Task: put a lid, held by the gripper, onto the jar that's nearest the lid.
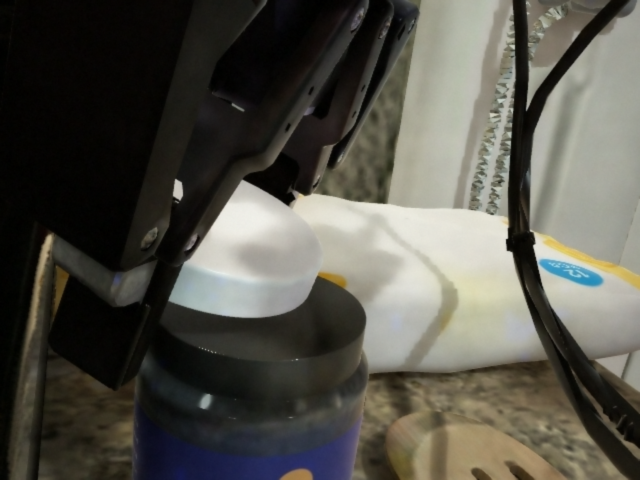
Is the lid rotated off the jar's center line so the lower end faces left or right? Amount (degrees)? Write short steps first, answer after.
Lower end at (200, 244)
10 mm back along its center line: (211, 213)
If it were straight, that would be at (202, 209)
The difference has a component of 10.1 px right
At about 3.77 px/mm, that's 10.1 / 3.77 = 2.7 mm
Its top leans asin(2.7 / 10) = 16° that way, so its lower end points left
=> 16° left
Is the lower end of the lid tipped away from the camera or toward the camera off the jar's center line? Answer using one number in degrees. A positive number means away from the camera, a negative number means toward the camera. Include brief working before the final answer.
If it were straight, the lid would be seen about 69° from end-on
It's seen about 63° from end-on
Its top leans 69 - 63 = 6° toward the camera, so its lower end points away from the camera
=> 6
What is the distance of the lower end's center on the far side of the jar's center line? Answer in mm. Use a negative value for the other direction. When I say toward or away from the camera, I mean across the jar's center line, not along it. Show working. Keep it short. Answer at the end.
Lower end at (200, 244), jar at (260, 302)
Gap along the axis ≈ 12.4 mm
Pushed straight on, it lands at (197, 285)
Its miss has a component of 13.2 px away from the camera
Scale that way ≈ 1.56 px/mm
Offset = 13.2 / 1.56 = 8.5 mm
=> 8.5
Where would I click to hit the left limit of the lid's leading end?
(78, 205)
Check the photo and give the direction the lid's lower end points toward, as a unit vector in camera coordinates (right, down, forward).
[-0.39, 0.84, 0.38]
